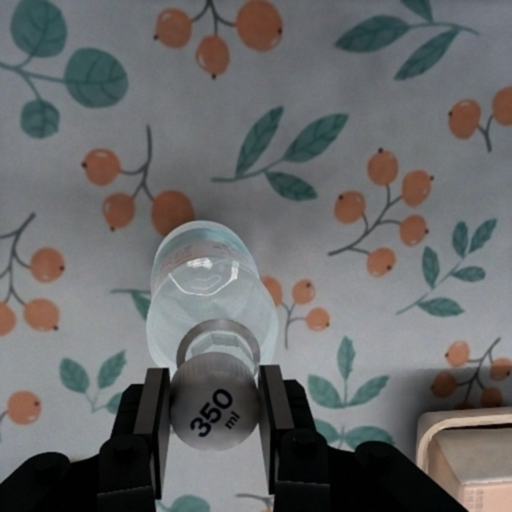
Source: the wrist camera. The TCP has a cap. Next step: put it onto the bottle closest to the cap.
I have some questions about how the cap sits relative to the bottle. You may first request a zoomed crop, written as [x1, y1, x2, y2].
[130, 310, 270, 450]
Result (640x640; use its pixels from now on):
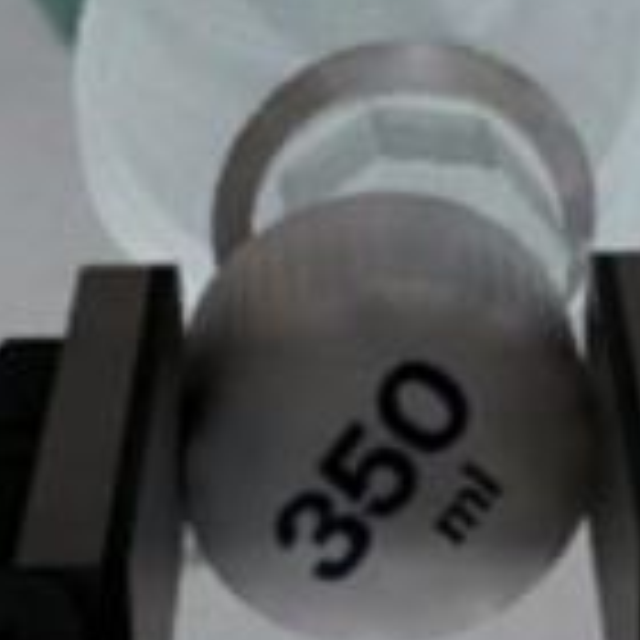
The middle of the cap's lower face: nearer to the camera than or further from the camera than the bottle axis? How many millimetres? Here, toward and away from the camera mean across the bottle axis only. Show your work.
Leading end at (378, 369), bottle at (418, 298)
Gap along the axis ≈ 10.2 mm
Pushed straight on, it lands at (370, 309)
Its miss has a component of 3.3 px further from the camera
Scale that way ≈ 11.7 px/mm
Offset = 3.3 / 11.7 = 0.3 mm
Answer: Further, 0.3 mm
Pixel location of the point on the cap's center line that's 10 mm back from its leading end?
(387, 440)
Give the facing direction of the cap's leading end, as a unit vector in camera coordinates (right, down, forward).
[-0.14, -0.29, 0.95]
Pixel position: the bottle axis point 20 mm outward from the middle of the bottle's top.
(439, 419)
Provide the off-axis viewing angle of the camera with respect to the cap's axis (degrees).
30°
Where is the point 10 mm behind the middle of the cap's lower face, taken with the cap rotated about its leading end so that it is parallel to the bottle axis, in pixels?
(386, 433)
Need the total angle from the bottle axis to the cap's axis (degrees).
3°
